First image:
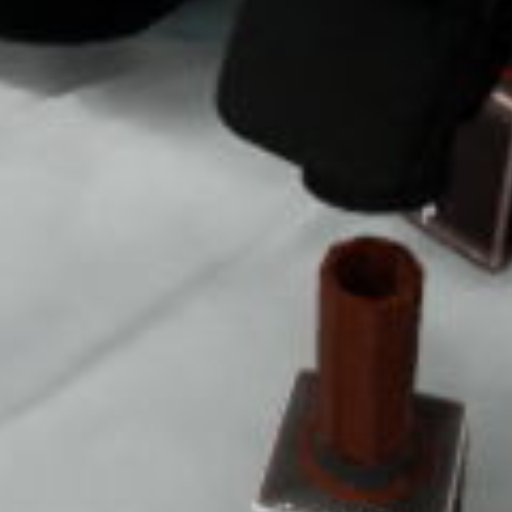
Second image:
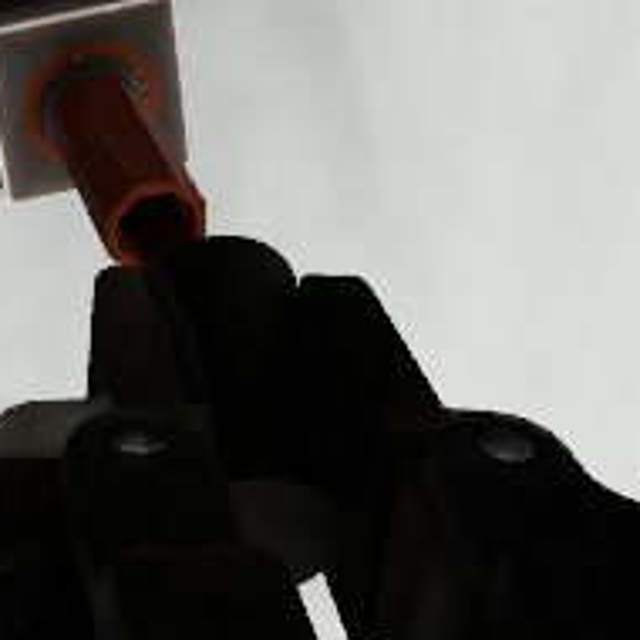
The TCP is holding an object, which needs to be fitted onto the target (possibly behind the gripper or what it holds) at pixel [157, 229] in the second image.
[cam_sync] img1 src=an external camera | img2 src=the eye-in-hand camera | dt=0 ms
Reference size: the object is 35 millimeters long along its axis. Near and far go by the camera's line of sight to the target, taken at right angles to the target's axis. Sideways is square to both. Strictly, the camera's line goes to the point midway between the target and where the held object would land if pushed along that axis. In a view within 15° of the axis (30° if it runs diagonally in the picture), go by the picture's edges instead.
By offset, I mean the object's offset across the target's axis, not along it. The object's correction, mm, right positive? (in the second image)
-2.6 mm

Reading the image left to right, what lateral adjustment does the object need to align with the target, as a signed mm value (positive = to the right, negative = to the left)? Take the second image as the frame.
-2.6 mm

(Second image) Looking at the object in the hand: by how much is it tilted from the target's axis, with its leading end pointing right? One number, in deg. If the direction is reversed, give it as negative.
13

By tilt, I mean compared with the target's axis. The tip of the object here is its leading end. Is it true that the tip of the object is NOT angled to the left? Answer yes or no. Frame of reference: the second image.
yes

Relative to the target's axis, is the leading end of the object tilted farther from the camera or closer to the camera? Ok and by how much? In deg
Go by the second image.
2° closer

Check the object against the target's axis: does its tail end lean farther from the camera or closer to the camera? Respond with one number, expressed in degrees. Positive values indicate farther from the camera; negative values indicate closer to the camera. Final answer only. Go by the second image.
2
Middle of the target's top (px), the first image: (371, 271)
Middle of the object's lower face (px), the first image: (378, 177)
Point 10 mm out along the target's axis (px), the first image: (376, 205)
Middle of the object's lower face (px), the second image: (219, 295)
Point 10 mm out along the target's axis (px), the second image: (181, 274)
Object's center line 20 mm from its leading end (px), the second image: (239, 427)
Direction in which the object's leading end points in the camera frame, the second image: [0.04, -0.62, 0.78]
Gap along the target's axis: 16.1 mm
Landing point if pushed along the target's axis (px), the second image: (178, 221)
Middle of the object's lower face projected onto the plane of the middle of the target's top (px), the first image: (370, 286)
